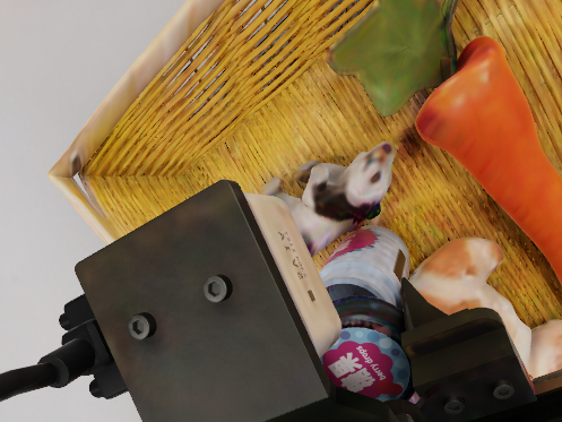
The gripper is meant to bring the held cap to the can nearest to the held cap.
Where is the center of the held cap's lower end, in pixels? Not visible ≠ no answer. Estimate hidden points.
[361, 346]

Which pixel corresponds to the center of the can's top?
[347, 321]

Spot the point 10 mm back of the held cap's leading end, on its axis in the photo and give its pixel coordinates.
[359, 360]

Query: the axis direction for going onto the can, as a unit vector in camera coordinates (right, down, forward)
[0.20, -0.35, 0.91]

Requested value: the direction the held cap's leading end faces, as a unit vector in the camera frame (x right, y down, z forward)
[0.09, -0.39, 0.92]

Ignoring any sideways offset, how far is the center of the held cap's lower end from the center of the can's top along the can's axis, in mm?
4.6 mm

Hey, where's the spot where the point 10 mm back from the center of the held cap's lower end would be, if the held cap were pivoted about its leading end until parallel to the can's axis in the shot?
[357, 359]

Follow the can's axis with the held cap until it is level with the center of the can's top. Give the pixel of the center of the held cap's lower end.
[363, 341]

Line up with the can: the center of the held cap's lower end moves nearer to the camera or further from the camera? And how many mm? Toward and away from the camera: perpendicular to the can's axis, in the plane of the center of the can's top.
nearer, 6.3 mm

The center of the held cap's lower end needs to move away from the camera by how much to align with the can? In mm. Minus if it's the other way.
-6.3

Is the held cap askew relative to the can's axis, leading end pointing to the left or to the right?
left
